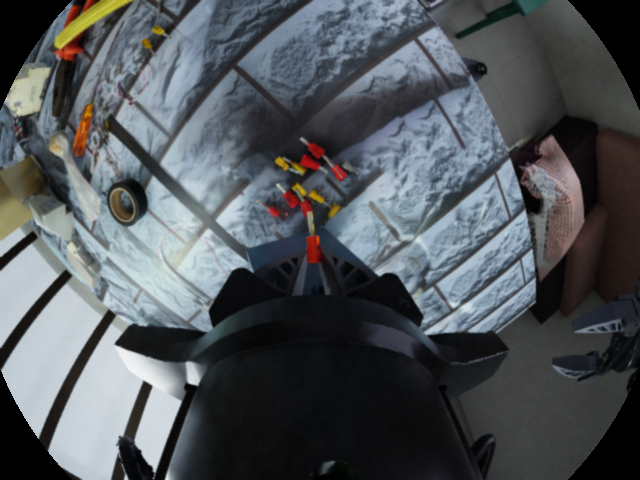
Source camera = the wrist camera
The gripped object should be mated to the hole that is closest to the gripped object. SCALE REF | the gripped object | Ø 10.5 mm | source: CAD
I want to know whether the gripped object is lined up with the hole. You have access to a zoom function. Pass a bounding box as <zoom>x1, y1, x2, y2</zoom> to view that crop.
<zoom>260, 200, 400, 340</zoom>
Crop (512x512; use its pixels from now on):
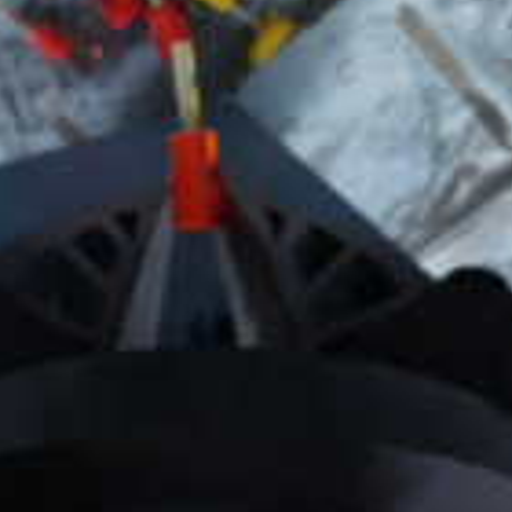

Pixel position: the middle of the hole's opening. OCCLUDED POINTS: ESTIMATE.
[212, 331]

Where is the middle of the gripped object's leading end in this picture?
[201, 224]

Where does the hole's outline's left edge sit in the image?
[183, 334]

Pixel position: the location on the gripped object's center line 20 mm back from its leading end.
[190, 112]

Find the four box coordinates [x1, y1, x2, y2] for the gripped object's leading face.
[171, 218, 230, 230]

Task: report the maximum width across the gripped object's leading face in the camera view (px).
59

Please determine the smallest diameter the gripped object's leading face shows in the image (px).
11

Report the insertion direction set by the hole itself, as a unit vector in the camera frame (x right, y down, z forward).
[0.08, 0.87, 0.49]

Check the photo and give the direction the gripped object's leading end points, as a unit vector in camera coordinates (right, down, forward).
[0.09, 0.99, 0.10]

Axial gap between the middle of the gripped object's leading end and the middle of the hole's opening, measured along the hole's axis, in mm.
28 mm

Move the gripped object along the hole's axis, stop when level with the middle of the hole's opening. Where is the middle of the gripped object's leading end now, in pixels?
[213, 340]

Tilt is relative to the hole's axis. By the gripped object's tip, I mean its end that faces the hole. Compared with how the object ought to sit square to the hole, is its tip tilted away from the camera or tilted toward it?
Toward it

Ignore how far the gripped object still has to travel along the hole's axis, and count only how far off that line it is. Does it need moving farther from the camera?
Yes.

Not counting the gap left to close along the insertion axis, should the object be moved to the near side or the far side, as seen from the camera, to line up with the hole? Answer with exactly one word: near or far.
far
